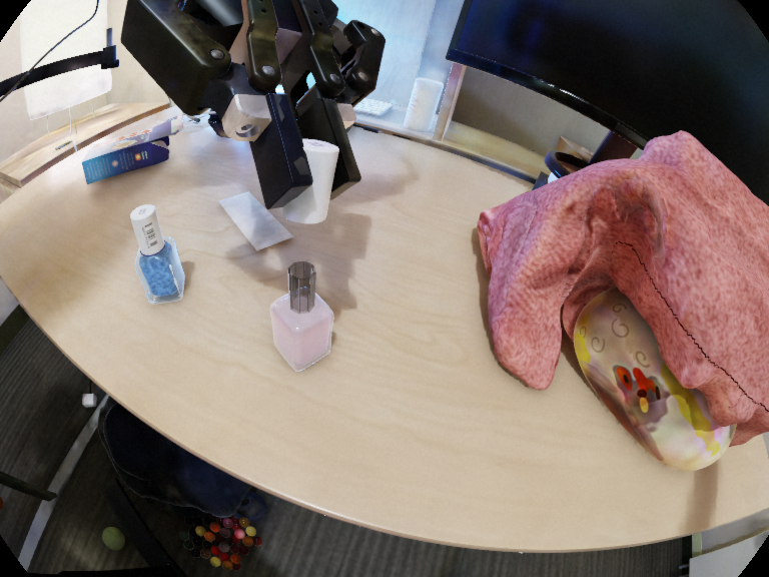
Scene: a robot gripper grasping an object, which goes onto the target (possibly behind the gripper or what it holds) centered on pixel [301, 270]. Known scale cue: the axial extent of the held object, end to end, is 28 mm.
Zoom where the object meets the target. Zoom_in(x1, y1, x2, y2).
zoom_in(150, 40, 420, 310)
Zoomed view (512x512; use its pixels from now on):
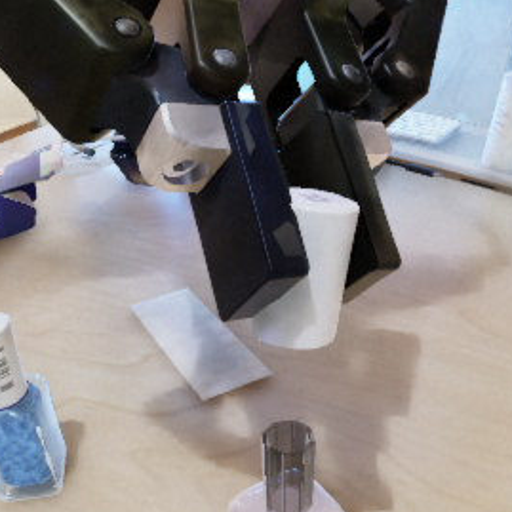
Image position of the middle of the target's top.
(288, 437)
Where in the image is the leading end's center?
(291, 329)
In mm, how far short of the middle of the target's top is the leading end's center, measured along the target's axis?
34.1 mm
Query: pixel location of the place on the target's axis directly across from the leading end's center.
(292, 317)
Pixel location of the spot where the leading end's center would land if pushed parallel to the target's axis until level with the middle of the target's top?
(288, 451)
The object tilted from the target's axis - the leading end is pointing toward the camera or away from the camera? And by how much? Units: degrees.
Toward, 7.8°
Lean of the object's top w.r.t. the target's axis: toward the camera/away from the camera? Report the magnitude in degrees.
Away, 7.8°
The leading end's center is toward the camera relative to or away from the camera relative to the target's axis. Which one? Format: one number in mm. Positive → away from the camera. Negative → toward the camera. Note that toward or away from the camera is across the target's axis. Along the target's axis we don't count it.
-4.9
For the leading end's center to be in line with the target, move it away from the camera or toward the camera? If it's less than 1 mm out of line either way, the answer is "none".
Away
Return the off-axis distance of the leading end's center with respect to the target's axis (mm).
4.9 mm
